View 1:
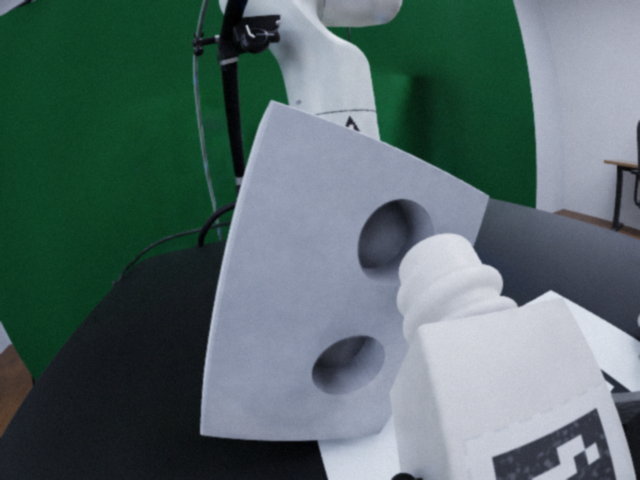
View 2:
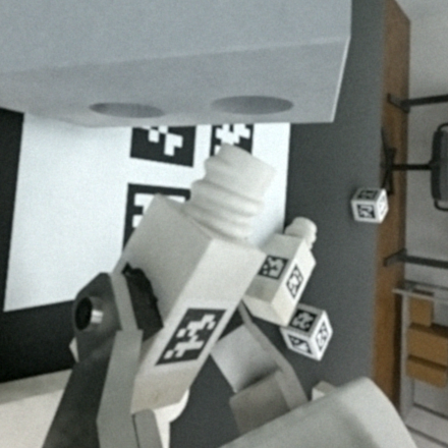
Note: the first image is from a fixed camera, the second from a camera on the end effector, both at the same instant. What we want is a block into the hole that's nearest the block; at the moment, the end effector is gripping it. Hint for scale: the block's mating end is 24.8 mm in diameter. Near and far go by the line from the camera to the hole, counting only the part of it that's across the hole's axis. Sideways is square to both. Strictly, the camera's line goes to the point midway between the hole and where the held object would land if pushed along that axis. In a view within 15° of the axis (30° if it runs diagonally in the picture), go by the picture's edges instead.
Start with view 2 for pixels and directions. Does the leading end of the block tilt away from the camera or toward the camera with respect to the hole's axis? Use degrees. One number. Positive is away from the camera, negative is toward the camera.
0
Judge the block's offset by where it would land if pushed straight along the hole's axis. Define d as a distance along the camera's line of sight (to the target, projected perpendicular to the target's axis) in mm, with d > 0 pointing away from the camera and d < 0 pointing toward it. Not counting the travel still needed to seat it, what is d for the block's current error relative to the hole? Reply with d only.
1.7
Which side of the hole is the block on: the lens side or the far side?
the far side
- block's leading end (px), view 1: (436, 263)
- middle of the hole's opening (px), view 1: (398, 244)
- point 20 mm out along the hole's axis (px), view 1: (442, 267)
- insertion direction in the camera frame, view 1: [-0.28, -0.26, 0.93]
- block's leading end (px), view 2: (250, 156)
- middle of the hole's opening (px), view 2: (251, 106)
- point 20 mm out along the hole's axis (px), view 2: (249, 169)
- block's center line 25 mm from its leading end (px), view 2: (212, 223)
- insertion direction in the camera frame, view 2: [0.03, -1.00, 0.00]
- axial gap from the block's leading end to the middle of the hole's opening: 0.0158 m
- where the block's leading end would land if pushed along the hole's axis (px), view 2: (251, 107)
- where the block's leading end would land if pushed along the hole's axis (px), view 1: (403, 246)
